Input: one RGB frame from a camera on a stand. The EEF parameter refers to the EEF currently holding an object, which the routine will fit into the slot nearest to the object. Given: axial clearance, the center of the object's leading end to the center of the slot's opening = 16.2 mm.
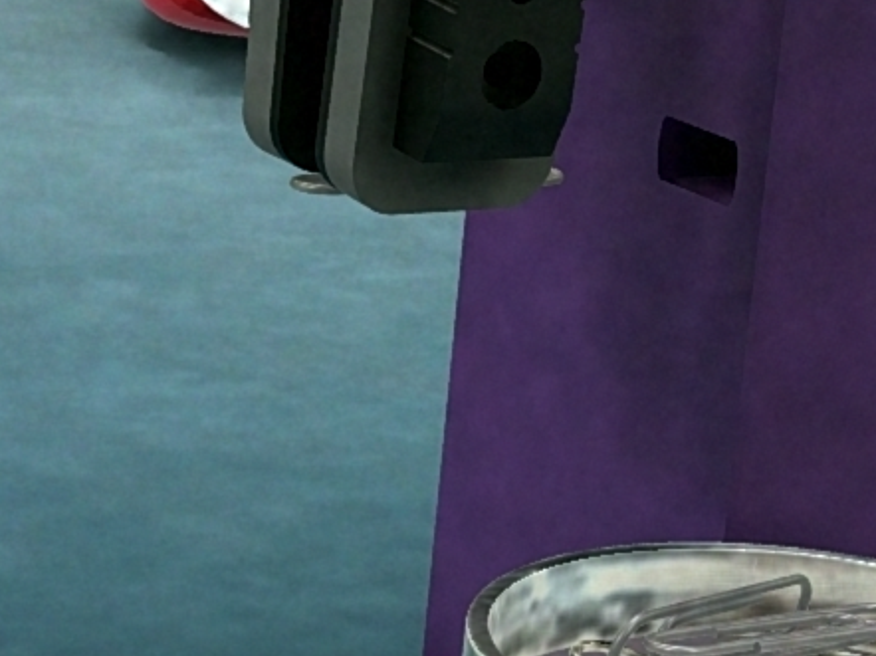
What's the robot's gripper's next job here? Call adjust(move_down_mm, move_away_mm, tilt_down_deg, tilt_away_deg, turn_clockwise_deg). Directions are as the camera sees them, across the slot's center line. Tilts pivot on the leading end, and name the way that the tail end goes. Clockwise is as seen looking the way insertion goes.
adjust(-0.5, -0.7, 0, 0, 3)
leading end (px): [556, 173]
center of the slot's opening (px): [696, 160]
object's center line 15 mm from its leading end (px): [424, 180]
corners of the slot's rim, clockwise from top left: [661, 113], [740, 143], [732, 208], [654, 176]
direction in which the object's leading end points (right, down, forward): [0.84, -0.07, 0.54]
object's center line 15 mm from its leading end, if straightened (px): [424, 180]
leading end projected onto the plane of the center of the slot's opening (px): [692, 165]
